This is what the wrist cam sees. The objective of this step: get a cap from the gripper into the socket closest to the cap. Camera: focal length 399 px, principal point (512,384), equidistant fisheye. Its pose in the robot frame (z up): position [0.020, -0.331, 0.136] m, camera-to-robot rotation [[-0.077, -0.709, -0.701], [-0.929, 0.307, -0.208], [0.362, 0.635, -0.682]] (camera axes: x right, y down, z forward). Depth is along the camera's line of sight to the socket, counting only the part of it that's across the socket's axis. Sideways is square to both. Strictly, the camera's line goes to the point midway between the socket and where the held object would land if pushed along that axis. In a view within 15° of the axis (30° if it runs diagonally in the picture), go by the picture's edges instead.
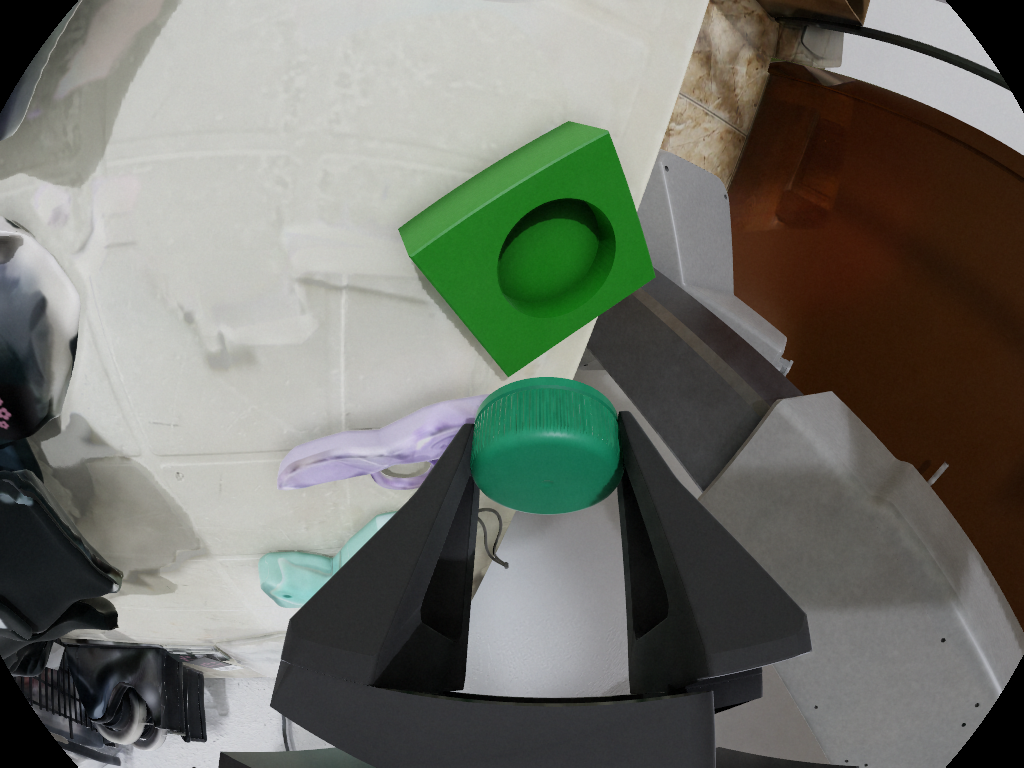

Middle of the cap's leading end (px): (546,429)
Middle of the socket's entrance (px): (560,261)
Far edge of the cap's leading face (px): (575,465)
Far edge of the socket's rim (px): (586,302)
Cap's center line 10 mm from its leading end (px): (546,456)
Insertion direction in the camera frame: [-0.36, -0.64, 0.68]
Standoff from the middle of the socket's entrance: 0.041 m
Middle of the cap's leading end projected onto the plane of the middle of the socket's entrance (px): (499,349)
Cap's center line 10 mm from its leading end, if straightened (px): (561,454)
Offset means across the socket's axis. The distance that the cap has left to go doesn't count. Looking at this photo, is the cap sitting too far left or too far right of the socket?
It's sitting too far left.
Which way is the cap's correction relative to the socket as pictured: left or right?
Right
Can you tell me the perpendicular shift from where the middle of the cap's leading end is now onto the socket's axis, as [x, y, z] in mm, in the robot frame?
[29.9, -25.2, 0.0]
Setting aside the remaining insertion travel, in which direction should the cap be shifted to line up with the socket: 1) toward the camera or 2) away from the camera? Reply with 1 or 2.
1
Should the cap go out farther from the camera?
No
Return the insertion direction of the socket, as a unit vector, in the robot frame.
[0.00, 0.00, -1.00]
